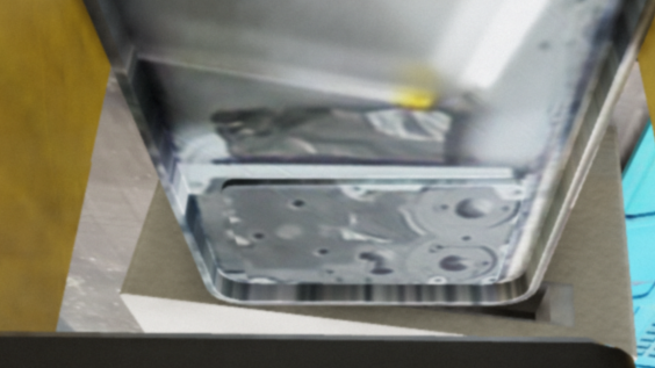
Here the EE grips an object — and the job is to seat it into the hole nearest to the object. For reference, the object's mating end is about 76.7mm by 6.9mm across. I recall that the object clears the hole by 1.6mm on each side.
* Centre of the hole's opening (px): (385, 283)
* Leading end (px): (369, 292)
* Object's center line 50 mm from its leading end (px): (369, 173)
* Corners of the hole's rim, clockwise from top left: (234, 248), (549, 284), (550, 322), (225, 283)
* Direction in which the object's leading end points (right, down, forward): [0.04, 0.56, 0.83]
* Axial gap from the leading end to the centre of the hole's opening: 1.2 mm
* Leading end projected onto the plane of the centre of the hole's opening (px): (369, 294)
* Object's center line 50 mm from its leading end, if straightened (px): (370, 176)

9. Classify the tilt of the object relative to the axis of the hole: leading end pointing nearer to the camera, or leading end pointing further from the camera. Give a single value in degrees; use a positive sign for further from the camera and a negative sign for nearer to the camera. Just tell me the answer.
-1

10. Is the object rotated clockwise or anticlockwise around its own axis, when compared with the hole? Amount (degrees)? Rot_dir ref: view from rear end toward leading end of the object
Anticlockwise, 7°

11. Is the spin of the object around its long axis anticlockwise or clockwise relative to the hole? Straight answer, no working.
Anticlockwise

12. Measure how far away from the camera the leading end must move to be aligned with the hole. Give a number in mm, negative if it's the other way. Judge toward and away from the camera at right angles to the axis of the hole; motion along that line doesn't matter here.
3.1

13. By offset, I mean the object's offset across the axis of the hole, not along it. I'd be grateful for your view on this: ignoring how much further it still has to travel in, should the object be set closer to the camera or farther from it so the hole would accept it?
farther
